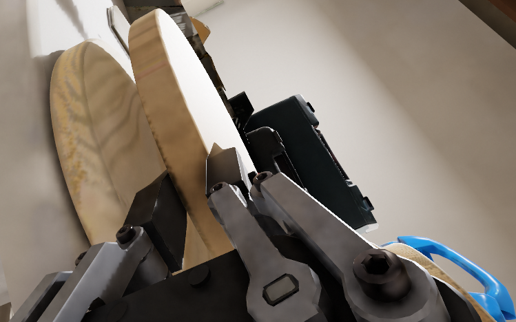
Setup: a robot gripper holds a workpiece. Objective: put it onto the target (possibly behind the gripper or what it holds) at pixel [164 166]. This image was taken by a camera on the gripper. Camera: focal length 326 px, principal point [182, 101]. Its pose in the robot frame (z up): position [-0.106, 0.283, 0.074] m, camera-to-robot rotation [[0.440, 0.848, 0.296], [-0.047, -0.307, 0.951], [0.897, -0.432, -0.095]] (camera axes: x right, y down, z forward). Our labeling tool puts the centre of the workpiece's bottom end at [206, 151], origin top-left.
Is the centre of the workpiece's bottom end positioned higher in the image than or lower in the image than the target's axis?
Lower

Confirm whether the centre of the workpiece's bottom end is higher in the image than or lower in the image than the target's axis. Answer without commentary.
Lower

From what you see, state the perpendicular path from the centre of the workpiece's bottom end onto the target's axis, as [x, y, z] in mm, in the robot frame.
[-3.2, 0.8, 0.0]

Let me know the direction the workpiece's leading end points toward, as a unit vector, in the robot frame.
[0.04, 0.08, -1.00]

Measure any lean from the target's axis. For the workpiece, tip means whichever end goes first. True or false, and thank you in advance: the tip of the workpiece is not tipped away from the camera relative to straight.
False

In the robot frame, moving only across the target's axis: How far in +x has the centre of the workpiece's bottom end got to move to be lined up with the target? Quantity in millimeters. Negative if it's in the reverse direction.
-3.2

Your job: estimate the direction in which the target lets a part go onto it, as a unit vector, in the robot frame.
[0.00, 0.00, -1.00]

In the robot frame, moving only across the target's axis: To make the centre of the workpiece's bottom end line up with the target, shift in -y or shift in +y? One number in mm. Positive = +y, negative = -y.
+0.8

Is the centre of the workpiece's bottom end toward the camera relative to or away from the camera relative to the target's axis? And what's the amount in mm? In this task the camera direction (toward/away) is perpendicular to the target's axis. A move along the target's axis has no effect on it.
Unclear from this view: probably between 1.0 mm toward and 12.0 mm away. A closer look or another angle would help.
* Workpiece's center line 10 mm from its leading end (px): [218, 145]
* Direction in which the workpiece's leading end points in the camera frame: [-0.88, 0.44, 0.18]
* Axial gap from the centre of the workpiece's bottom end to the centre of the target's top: 32.3 mm
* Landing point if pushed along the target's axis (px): [166, 170]
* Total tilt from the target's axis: 5 degrees
